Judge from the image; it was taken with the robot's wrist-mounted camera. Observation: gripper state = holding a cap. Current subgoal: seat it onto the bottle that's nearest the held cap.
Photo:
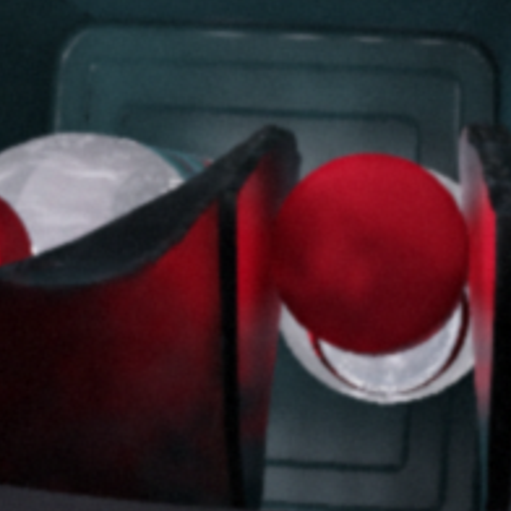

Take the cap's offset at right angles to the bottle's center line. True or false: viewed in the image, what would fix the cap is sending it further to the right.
True

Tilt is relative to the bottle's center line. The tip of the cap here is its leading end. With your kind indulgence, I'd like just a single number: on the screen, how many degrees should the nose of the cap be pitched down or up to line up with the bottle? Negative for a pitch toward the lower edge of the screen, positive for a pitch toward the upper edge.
+13°

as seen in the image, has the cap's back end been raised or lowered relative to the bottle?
it's been raised.

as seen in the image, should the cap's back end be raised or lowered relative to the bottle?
it should be lowered.

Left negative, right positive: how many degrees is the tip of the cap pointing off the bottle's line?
4°

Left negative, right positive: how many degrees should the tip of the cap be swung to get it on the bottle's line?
-4°

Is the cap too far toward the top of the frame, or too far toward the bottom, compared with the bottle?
Too far toward the top

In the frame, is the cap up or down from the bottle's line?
It's up from the line in the frame.
